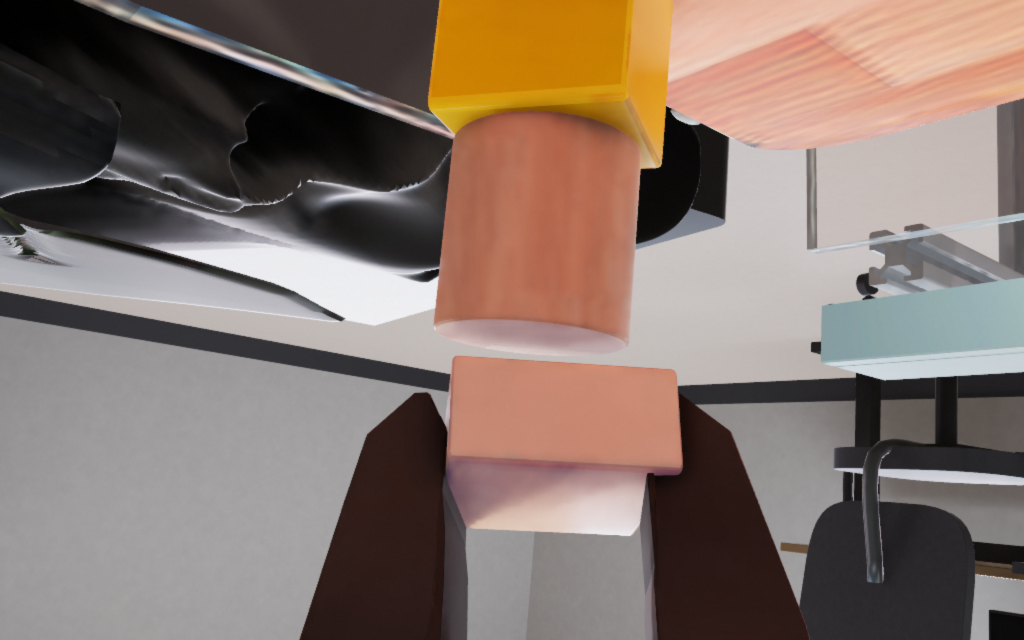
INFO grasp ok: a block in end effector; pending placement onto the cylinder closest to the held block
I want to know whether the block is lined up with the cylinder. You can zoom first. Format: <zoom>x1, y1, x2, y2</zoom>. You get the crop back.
<zoom>350, 120, 830, 600</zoom>
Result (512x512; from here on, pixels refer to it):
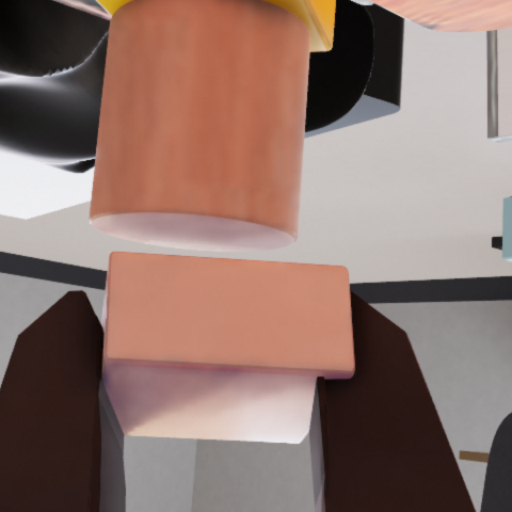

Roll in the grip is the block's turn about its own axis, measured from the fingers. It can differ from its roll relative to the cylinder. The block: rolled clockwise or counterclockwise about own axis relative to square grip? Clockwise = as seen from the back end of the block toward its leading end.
clockwise

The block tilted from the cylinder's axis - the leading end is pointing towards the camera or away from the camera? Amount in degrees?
away, 19°
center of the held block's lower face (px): [213, 304]
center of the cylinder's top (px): [192, 234]
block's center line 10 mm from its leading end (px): [213, 373]
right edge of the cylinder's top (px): [297, 243]
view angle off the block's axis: 65°
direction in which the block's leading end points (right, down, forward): [0.02, -0.87, 0.50]
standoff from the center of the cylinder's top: 9.5 mm
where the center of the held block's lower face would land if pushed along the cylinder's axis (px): [218, 236]
